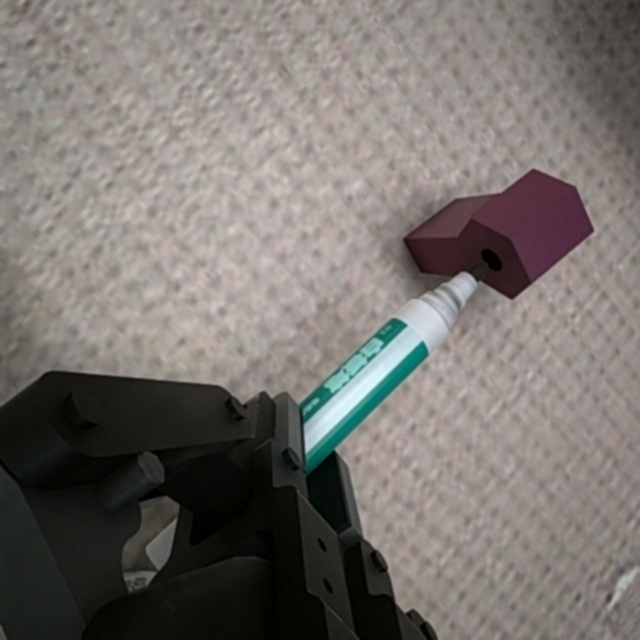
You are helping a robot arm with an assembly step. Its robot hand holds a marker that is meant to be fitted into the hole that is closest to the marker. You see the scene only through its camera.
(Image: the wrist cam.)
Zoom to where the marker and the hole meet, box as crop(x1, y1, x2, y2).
crop(430, 220, 530, 320)
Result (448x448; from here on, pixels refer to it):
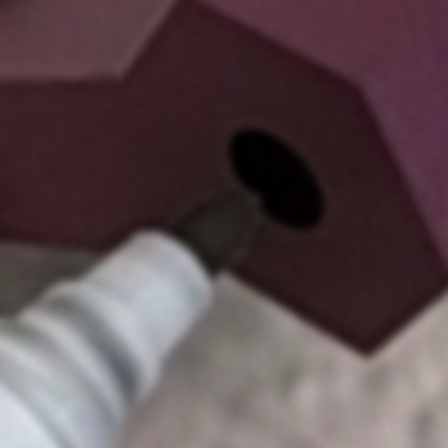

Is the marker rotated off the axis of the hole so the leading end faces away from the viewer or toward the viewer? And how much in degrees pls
0°

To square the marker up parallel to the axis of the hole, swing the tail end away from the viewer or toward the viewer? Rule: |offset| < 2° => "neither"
neither

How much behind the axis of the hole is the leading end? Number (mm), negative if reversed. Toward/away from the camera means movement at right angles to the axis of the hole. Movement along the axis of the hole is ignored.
-0.5

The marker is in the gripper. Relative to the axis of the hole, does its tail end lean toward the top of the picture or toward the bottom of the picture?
down

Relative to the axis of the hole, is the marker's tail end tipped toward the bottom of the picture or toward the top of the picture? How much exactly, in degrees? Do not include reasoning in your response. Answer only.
down, 4°
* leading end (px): x=250, y=196
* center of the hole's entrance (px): x=275, y=179
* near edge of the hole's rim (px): x=301, y=158
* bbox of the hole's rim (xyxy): [229, 128, 323, 229]
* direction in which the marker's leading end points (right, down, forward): [0.72, -0.64, 0.27]
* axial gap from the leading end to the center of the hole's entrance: 2.7 mm
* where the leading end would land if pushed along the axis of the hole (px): x=276, y=174
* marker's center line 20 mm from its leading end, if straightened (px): x=45, y=361
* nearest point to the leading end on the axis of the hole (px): x=249, y=200
